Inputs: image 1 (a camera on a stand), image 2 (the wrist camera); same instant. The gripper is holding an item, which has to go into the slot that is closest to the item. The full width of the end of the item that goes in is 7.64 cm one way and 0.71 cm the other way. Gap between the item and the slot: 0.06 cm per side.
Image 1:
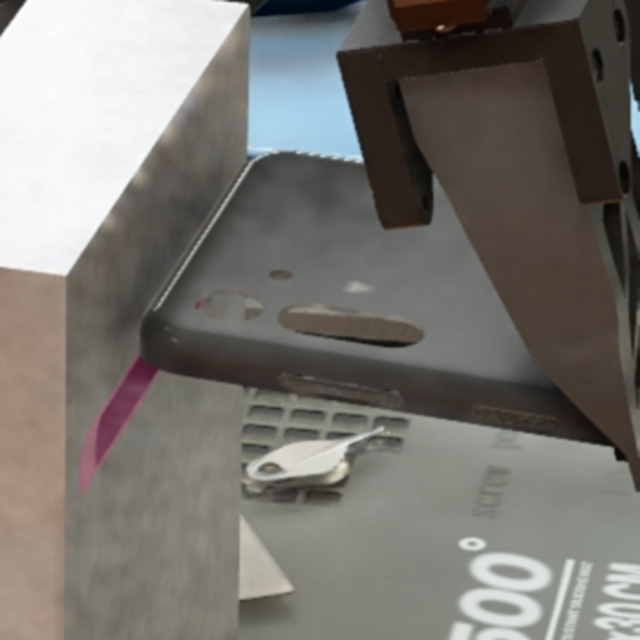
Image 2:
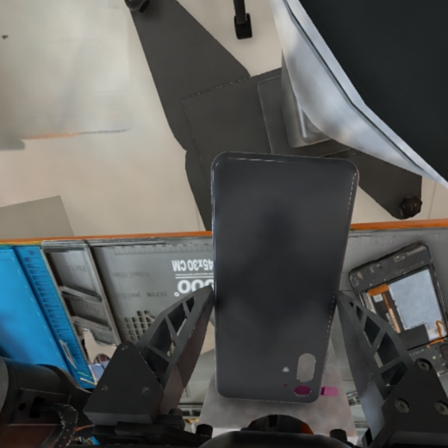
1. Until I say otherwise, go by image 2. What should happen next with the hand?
Move the item 7.0 mm right and 14.5 mm away from the camera. Then slide it straight in.
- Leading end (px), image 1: (188, 250)
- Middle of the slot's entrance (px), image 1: (161, 343)
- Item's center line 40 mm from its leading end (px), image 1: (419, 287)
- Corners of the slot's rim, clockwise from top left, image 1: (224, 223), (223, 266), (95, 468), (96, 423)
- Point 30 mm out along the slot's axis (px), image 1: (334, 366)
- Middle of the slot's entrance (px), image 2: (277, 387)
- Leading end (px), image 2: (267, 399)
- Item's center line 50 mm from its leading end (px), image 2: (271, 343)
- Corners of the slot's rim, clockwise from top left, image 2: (229, 380), (325, 387), (327, 395), (227, 388)
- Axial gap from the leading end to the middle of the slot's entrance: 2.4 mm
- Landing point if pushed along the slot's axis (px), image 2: (267, 401)
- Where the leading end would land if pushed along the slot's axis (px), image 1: (175, 248)
